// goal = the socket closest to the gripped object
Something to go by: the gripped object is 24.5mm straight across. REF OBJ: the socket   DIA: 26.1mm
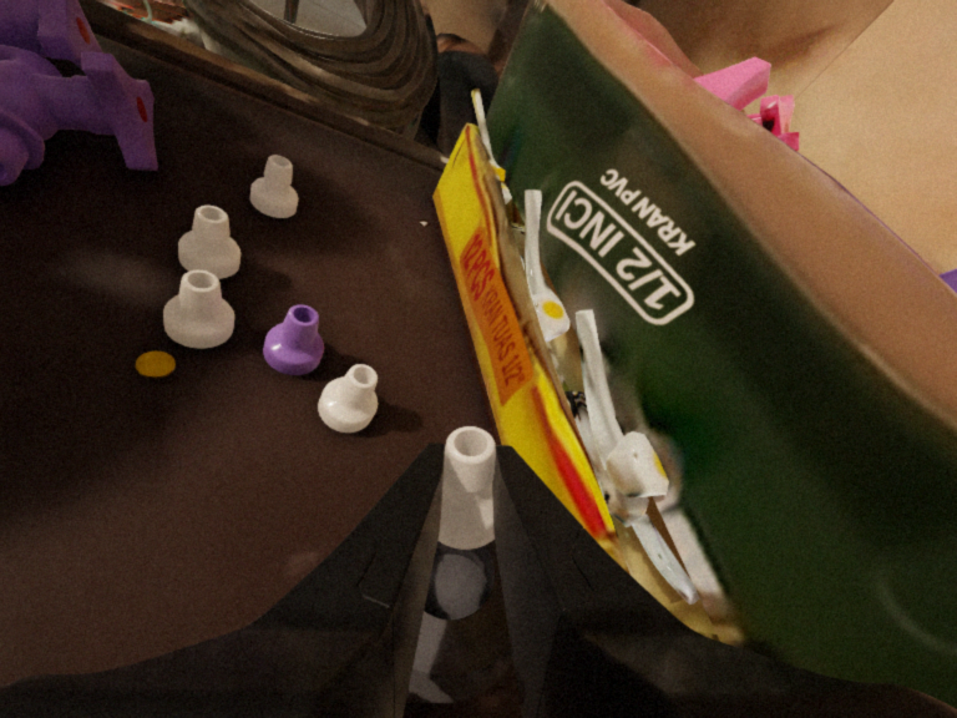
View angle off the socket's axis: 24°
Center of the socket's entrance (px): (451, 570)
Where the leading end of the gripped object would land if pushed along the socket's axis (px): (461, 542)
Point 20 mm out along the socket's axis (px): (453, 537)
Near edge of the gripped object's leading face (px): (461, 550)
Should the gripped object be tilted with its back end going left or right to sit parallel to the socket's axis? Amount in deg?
0°
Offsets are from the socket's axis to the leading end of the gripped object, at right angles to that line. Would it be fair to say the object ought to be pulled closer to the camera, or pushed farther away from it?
pulled
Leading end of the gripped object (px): (464, 508)
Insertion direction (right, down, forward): [-0.07, 0.78, 0.62]
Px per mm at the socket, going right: 3.3
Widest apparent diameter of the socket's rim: 91 px
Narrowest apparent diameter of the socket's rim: 87 px
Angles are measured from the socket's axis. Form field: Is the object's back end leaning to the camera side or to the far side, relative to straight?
The back end leans 2° to the far side.
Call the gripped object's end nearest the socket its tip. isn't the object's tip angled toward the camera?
yes
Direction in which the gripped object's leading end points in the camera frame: [-0.07, 0.80, 0.60]
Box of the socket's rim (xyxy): [407, 529, 494, 619]
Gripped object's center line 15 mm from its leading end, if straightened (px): (467, 477)
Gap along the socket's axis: 19.6 mm
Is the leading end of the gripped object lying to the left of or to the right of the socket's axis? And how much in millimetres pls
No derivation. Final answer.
2.4 mm right
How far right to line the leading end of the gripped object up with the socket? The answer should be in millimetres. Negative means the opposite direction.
-2.4
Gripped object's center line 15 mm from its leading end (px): (467, 476)
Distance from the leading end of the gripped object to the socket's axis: 9.2 mm
